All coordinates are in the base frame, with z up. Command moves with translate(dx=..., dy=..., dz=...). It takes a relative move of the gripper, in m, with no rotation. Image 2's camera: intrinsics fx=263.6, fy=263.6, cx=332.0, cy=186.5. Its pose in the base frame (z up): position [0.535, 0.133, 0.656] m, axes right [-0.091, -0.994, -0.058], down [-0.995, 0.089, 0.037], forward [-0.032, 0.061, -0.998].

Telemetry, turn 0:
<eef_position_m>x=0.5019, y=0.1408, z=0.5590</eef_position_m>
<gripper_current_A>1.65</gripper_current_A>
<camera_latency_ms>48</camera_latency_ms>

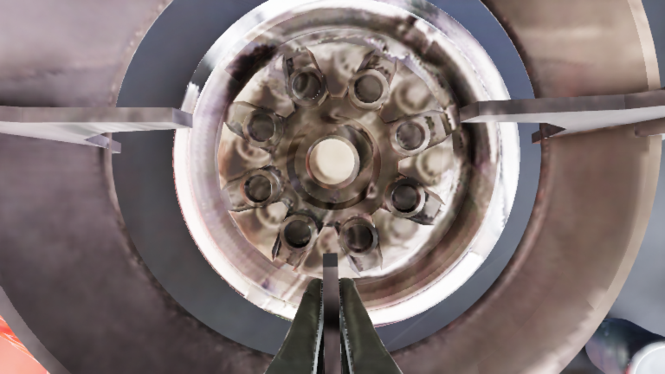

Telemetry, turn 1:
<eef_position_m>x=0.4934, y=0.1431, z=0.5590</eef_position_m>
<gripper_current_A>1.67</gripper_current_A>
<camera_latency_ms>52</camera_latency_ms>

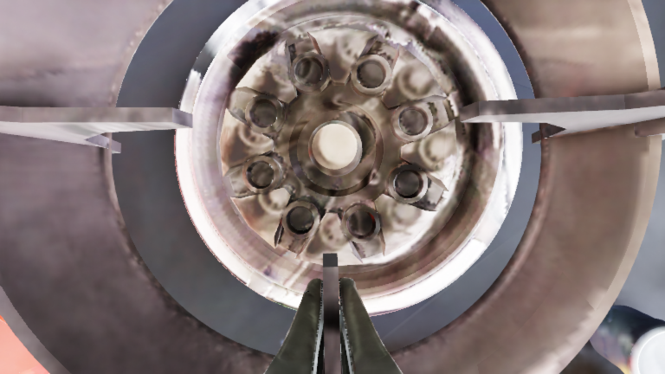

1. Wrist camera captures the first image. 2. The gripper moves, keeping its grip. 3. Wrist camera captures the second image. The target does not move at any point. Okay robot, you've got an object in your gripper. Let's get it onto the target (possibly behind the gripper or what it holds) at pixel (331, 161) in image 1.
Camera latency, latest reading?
52 ms
